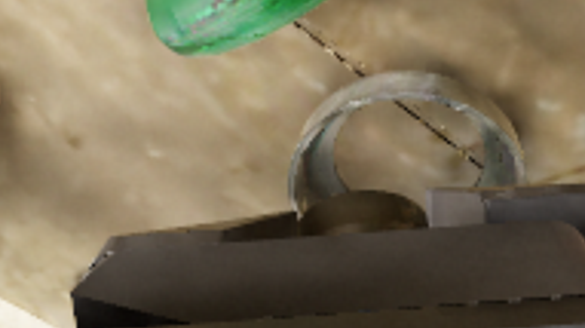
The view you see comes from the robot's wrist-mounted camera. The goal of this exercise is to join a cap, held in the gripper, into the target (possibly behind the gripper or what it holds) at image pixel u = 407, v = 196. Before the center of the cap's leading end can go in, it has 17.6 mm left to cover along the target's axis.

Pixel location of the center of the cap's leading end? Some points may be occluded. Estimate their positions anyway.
[363, 226]

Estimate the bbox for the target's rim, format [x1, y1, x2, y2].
[294, 100, 521, 277]

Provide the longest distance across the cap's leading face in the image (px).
132

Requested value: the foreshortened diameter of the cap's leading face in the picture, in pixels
70

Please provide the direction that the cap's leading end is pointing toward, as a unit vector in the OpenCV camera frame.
[-0.06, -0.82, 0.57]

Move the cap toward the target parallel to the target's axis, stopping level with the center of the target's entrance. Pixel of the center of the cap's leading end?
[367, 181]

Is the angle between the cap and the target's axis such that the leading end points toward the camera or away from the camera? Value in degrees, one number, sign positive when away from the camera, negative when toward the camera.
-16.8

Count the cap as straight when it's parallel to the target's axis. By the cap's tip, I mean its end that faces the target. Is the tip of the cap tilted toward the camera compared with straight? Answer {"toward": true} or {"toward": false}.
{"toward": true}

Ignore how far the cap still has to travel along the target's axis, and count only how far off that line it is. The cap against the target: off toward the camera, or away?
toward the camera

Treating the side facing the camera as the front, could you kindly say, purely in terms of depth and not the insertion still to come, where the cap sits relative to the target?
In front of it

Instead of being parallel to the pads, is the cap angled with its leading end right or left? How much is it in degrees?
Hard to tell from this view: probably between 39.0° left and 51.0° right. I'd look again from closer, or from another side.
